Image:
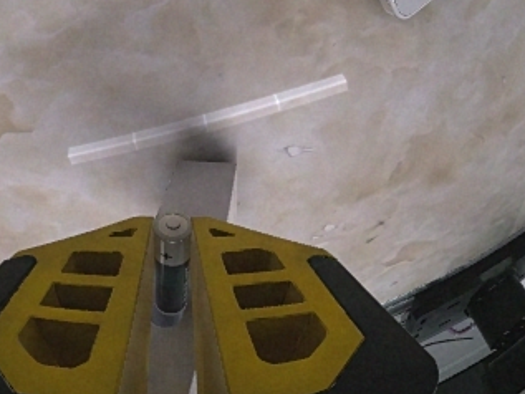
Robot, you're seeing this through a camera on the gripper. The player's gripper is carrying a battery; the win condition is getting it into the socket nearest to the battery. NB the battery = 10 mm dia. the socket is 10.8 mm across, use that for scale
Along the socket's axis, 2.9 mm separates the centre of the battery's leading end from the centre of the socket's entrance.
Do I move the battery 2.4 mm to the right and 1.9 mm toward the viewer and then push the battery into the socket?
No. That move goes the wrong way. Swing the battery's rear end 5 degrees to the left and 6 degrees away from the viewer, pivoting on its leading end. Move the battery 2.4 mm to the left and 1.9 mm toward the viewer. Then slide it straight in.

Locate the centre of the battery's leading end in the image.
(170, 303)

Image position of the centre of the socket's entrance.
(165, 313)

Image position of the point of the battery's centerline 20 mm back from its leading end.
(171, 273)

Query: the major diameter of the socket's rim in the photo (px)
33

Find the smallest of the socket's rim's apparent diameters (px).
26

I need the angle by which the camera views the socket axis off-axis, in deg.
31

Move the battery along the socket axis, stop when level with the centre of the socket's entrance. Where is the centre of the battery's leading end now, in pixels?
(171, 307)

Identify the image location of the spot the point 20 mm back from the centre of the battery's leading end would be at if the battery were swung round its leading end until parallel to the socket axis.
(164, 268)
